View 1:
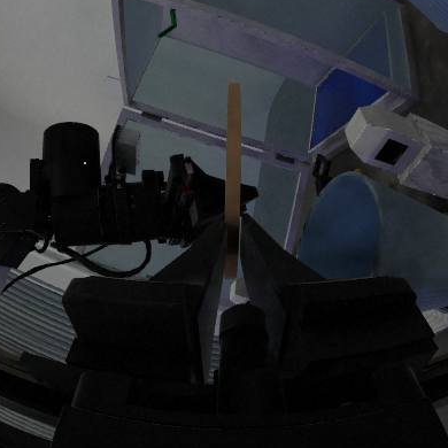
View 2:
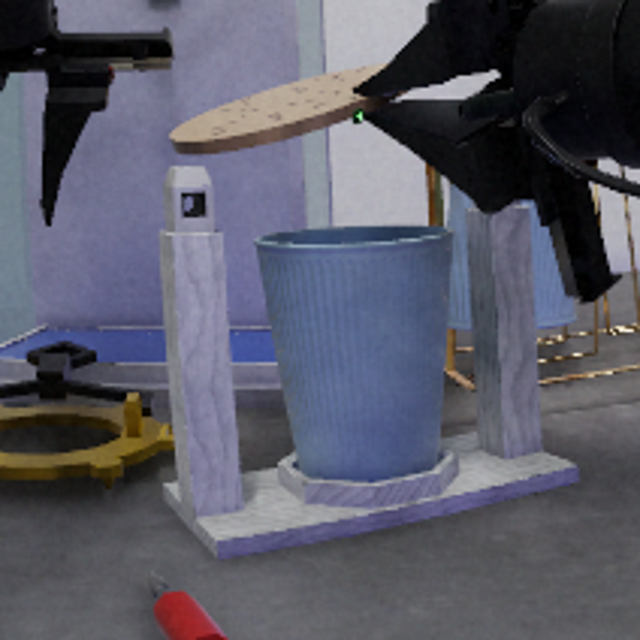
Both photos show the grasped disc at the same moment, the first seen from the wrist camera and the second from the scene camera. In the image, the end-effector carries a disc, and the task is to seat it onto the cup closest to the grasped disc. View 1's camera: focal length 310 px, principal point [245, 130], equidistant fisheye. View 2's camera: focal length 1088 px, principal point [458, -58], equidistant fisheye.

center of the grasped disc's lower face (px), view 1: [236, 180]
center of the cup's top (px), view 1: [330, 246]
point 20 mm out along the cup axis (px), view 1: [296, 239]
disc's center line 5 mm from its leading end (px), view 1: [227, 180]
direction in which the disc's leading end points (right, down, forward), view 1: [1.00, 0.03, 0.06]
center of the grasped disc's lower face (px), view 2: [295, 113]
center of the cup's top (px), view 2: [354, 234]
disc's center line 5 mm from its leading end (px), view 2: [292, 102]
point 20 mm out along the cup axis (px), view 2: [351, 185]
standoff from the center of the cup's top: 52 mm
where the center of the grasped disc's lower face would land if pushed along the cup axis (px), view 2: [301, 230]
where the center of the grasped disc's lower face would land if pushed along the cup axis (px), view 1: [315, 202]
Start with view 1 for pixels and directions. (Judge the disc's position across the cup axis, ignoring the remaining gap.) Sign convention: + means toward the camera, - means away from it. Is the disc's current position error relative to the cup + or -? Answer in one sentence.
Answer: The error is -.
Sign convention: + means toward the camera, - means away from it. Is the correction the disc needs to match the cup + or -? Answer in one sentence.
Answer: The correction is +.
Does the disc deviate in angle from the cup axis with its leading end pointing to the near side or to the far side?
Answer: near side
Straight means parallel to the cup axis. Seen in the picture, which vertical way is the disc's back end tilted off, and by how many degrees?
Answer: Down, 15°
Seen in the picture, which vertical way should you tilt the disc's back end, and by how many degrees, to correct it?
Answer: Up, 15°
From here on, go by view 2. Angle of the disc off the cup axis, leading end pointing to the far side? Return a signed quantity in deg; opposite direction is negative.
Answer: 11
